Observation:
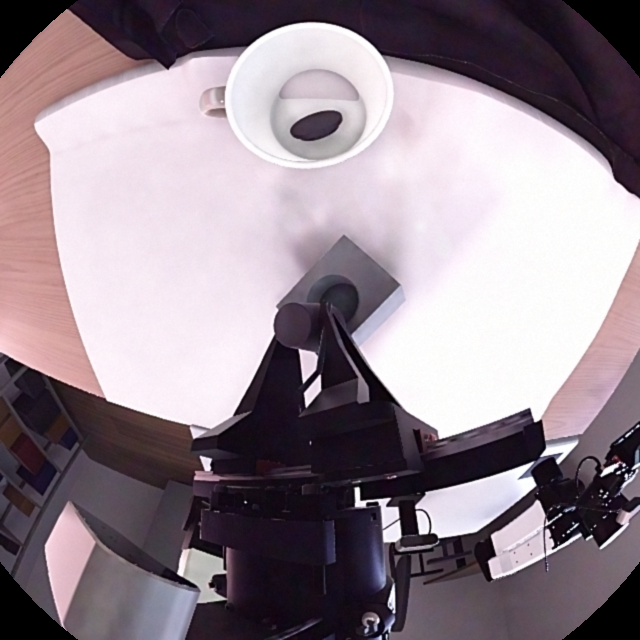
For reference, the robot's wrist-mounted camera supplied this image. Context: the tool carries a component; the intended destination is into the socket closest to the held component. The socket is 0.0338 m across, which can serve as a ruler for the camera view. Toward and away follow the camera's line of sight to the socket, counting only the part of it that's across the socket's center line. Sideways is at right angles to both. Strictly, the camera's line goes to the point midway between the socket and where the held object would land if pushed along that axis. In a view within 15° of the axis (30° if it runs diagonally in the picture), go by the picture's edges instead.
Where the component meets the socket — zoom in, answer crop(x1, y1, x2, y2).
crop(230, 240, 400, 410)
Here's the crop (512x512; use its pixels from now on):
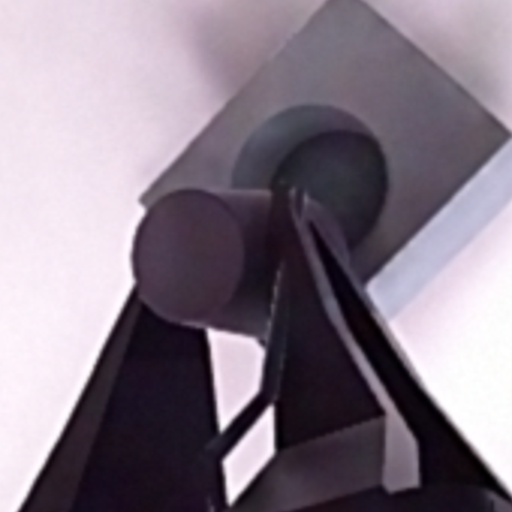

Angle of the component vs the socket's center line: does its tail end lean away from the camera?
yes

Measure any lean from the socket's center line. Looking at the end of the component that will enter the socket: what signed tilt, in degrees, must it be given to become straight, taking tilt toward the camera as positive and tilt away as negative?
-3°

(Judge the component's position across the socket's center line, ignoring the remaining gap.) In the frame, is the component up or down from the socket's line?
It's down from the line in the frame.

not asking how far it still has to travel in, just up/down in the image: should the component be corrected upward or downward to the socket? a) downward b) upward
b

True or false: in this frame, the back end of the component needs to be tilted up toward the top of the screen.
True

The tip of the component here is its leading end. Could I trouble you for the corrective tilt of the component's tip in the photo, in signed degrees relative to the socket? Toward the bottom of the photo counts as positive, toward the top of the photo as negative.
+5°
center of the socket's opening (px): (306, 183)
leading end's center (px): (278, 266)
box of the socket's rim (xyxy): [230, 103, 387, 266]
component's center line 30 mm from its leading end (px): (199, 257)
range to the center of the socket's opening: 16.9 cm
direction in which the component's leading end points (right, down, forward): [0.44, 0.08, 0.90]
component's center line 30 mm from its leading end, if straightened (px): (213, 245)
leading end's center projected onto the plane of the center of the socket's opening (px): (288, 269)
